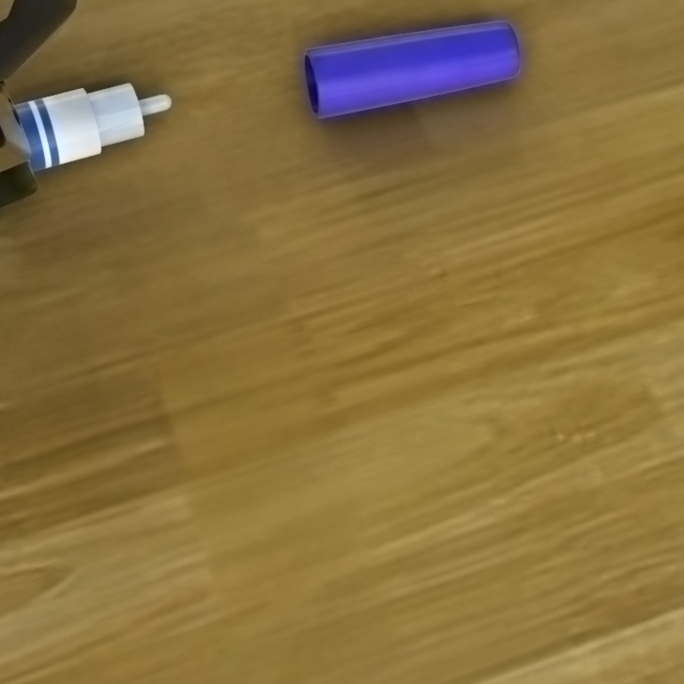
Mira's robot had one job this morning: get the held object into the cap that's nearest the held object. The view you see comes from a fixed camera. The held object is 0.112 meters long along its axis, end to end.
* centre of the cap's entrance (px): [311, 83]
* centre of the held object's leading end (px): [171, 100]
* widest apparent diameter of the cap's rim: 59 px
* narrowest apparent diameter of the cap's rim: 9 px
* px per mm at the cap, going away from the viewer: 0.7
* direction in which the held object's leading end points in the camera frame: [0.93, -0.26, 0.26]
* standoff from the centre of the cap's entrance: 30.2 mm
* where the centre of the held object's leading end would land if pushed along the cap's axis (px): [311, 75]
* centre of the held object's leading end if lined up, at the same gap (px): [172, 108]
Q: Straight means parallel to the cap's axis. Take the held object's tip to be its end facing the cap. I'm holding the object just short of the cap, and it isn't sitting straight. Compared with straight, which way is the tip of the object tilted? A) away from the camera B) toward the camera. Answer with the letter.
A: A
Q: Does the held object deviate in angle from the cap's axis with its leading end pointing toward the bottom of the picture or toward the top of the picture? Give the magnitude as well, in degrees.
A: up, 4.7°
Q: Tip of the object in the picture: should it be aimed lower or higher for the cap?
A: lower
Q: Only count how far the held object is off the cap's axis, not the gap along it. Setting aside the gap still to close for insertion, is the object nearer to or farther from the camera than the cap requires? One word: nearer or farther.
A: nearer
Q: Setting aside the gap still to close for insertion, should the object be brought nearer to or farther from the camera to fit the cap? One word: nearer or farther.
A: farther
